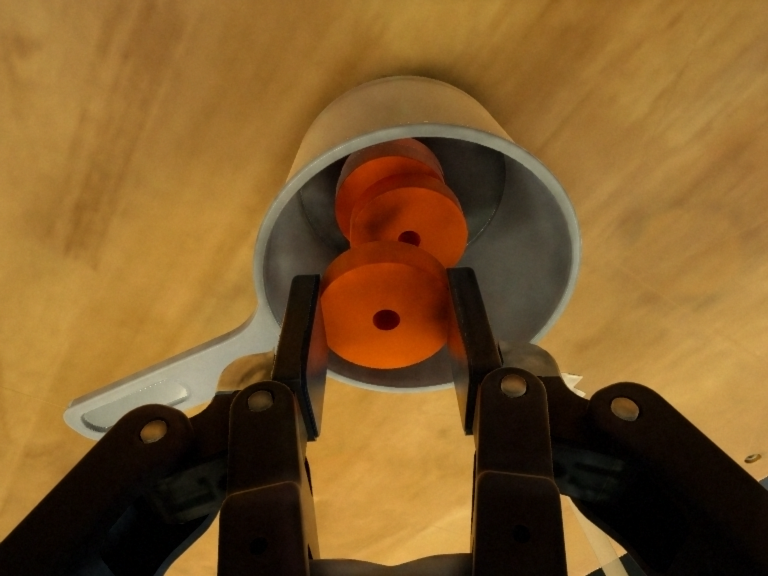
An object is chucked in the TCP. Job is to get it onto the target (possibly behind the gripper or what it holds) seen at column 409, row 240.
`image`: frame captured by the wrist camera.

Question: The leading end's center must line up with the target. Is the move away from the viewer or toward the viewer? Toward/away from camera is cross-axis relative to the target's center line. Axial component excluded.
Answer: toward
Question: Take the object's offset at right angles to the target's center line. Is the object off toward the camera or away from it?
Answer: away
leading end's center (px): (385, 296)
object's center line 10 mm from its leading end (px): (386, 320)
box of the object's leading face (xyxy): [319, 239, 452, 344]
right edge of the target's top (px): (468, 233)
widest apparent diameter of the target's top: 119 px
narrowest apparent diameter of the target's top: 99 px
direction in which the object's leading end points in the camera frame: [-0.01, -0.61, 0.79]
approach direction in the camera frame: [-0.04, -0.60, 0.80]
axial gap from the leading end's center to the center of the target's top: 24.6 mm
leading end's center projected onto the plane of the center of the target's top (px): (381, 247)
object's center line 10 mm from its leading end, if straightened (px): (387, 320)
